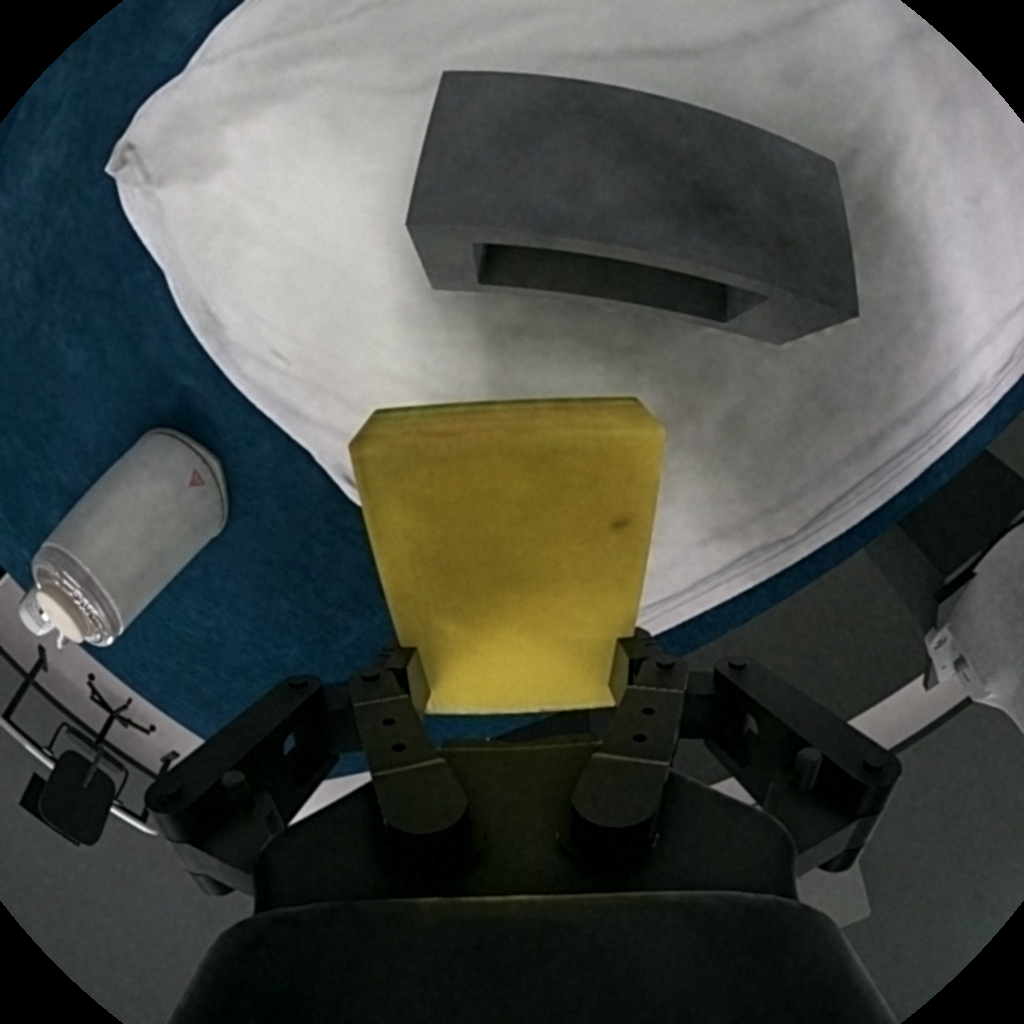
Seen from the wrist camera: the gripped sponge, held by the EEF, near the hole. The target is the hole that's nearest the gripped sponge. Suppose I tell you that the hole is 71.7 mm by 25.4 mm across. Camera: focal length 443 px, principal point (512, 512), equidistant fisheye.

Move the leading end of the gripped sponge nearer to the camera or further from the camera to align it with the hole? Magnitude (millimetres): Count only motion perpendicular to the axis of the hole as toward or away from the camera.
further, 2.7 mm
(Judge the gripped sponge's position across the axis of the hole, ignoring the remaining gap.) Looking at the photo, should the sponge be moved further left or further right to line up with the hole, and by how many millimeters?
Further right, 24.8 mm
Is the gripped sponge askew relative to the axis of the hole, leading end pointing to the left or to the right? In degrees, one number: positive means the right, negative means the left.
-5
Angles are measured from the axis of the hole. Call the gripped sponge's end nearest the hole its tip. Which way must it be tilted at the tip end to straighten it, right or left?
right
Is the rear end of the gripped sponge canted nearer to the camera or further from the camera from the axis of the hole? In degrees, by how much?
further, 26°
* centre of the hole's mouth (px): (620, 282)
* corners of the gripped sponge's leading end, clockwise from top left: (373, 408), (638, 395), (668, 427), (345, 443)
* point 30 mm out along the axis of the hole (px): (613, 397)
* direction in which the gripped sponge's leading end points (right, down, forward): [-0.04, -0.85, -0.53]
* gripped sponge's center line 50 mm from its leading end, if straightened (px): (486, 620)
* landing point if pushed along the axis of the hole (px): (520, 269)
